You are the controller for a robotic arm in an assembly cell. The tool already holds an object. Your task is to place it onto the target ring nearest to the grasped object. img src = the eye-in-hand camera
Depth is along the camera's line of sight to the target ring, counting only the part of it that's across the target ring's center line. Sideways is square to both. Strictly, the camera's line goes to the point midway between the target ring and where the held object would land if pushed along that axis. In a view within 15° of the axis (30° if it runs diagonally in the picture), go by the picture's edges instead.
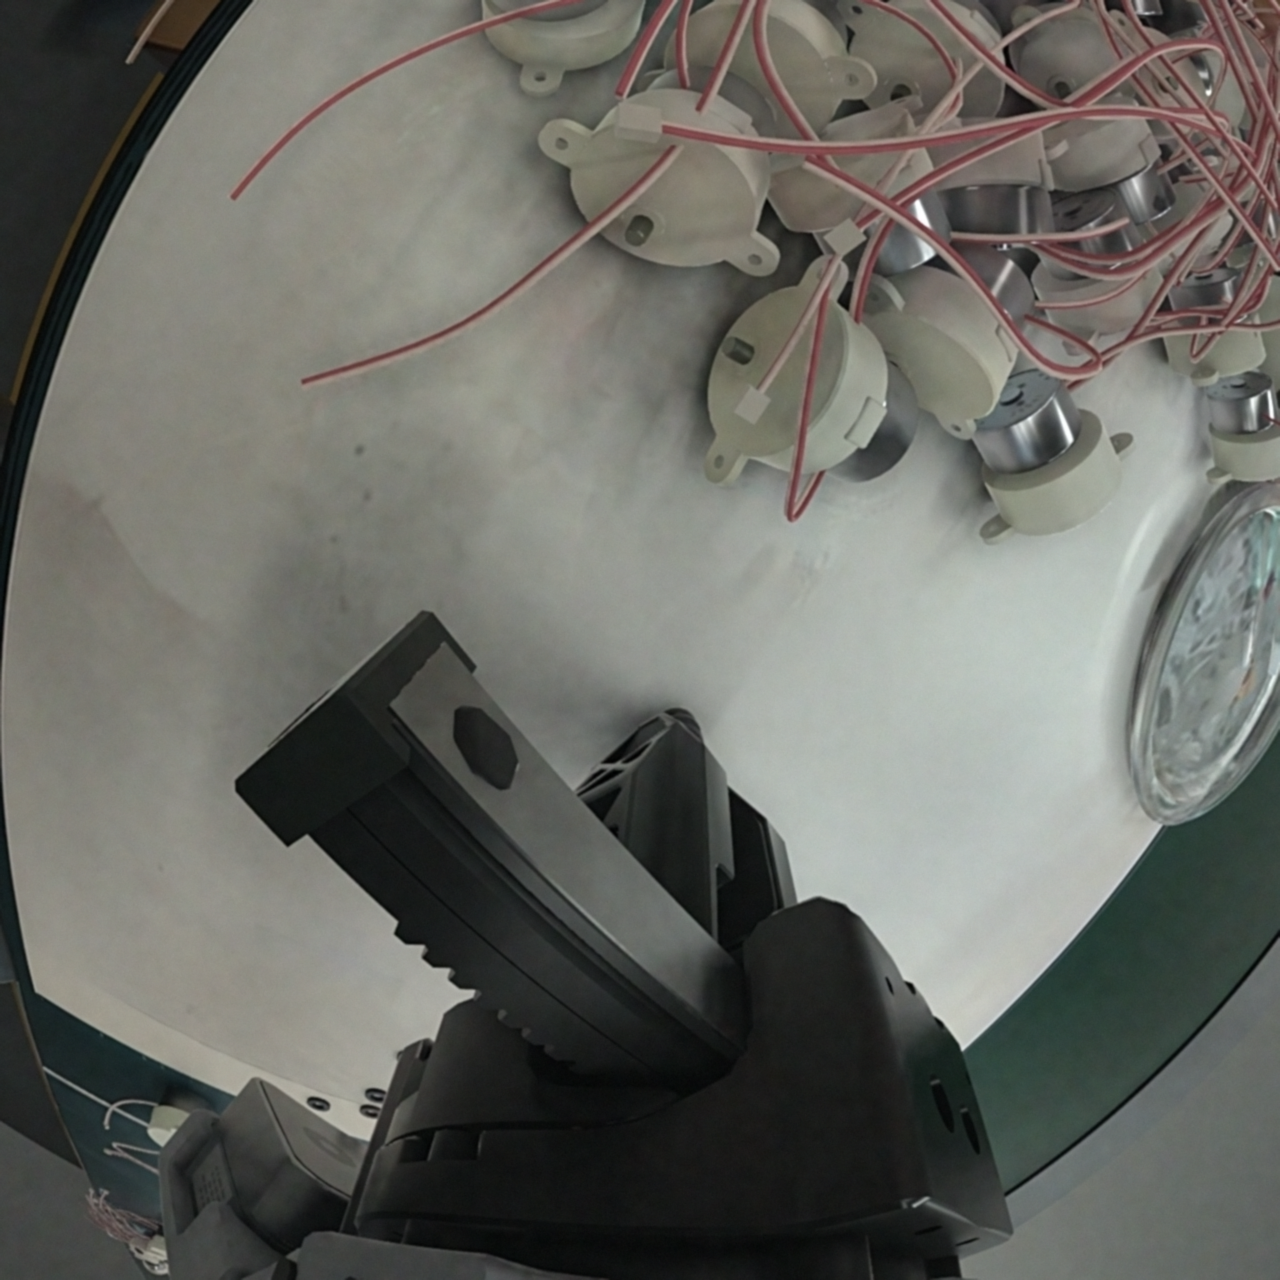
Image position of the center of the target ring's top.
[679, 737]

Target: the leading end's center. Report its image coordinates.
[681, 741]

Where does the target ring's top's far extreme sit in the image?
[687, 754]

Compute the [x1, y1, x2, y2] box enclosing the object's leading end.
[658, 722, 704, 759]

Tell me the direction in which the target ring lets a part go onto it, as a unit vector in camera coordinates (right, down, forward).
[-0.15, -0.34, 0.93]

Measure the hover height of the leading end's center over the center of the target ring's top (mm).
1.7

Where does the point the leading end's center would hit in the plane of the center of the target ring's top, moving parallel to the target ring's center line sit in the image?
[679, 737]

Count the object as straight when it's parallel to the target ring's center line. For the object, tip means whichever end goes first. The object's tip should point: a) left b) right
a

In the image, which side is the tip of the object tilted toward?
Right

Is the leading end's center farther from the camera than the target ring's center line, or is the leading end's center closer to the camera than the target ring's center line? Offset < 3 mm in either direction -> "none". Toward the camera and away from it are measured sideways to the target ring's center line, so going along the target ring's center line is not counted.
none

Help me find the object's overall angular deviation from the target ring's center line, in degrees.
14
